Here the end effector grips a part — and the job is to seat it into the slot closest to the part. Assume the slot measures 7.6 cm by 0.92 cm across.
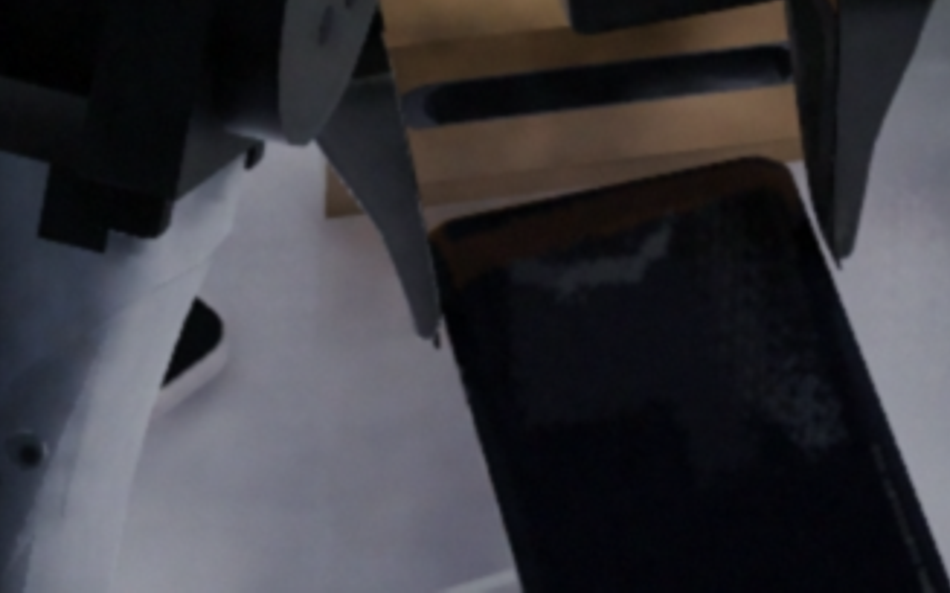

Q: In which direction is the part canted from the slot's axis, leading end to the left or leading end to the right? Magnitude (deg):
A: 0.8° right
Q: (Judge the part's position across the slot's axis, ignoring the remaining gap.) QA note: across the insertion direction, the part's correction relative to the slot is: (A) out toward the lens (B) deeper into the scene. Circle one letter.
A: A
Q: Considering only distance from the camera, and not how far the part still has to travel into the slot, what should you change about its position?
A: Move it closer to the camera
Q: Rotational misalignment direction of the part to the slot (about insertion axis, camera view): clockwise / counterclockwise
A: counterclockwise
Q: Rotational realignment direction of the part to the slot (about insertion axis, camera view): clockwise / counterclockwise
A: clockwise
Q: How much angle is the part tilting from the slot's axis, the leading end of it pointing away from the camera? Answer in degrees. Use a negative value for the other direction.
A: -0.6
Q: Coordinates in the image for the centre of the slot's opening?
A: (611, 84)
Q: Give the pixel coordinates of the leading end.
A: (601, 195)
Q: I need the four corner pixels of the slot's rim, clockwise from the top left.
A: (422, 87), (797, 42), (797, 81), (423, 126)
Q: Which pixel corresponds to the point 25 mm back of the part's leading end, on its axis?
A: (625, 266)
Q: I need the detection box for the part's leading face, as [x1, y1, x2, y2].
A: [430, 147, 768, 243]
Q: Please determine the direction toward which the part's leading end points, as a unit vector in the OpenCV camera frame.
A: [-0.15, -0.53, 0.83]
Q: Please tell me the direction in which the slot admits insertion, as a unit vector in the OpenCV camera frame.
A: [-0.16, -0.52, 0.84]
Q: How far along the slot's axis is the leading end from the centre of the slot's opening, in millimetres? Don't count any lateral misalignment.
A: 16.6 mm
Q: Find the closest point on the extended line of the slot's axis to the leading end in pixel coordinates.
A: (627, 128)
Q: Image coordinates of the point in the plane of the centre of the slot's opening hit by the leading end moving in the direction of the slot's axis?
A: (584, 150)
